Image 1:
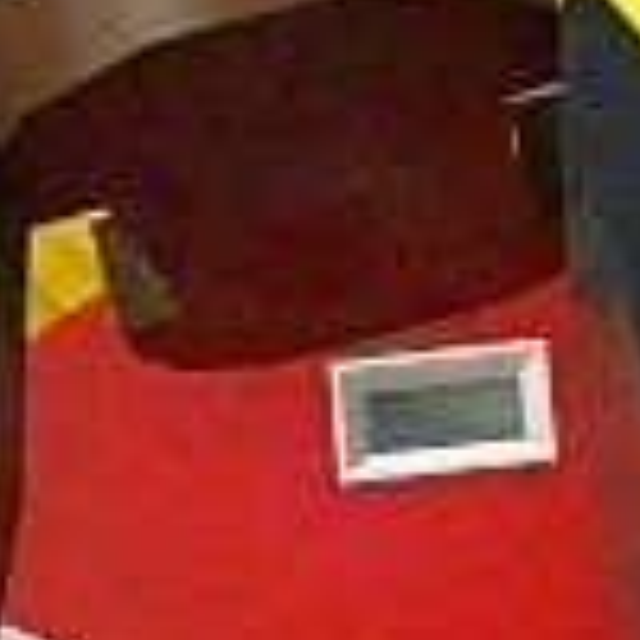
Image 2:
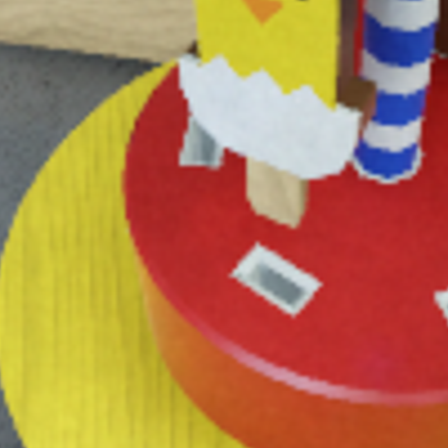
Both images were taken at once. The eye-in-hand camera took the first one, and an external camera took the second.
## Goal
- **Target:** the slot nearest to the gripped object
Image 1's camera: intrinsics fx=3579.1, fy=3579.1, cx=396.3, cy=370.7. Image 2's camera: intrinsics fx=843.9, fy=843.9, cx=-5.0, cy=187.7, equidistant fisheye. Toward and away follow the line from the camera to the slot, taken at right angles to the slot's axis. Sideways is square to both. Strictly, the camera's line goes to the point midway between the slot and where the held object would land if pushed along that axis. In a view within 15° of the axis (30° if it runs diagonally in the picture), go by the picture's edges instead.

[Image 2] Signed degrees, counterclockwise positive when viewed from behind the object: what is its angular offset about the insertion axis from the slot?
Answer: +9
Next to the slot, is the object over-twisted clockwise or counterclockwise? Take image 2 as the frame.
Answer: counterclockwise
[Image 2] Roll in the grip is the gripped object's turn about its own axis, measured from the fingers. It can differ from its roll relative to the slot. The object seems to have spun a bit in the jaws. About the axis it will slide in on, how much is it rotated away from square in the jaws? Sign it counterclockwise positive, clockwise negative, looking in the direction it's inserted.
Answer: 11°
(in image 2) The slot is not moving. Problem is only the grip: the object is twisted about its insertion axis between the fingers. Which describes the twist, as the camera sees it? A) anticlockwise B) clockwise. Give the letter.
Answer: A
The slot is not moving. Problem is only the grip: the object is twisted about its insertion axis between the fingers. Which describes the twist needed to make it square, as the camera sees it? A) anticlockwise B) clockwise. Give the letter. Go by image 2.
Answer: B
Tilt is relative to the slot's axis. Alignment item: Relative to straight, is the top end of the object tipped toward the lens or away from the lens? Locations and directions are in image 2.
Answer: The top end is tipped 2° away from the lens.
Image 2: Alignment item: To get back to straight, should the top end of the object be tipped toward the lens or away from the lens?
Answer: The top end should be tipped 2° toward the lens.
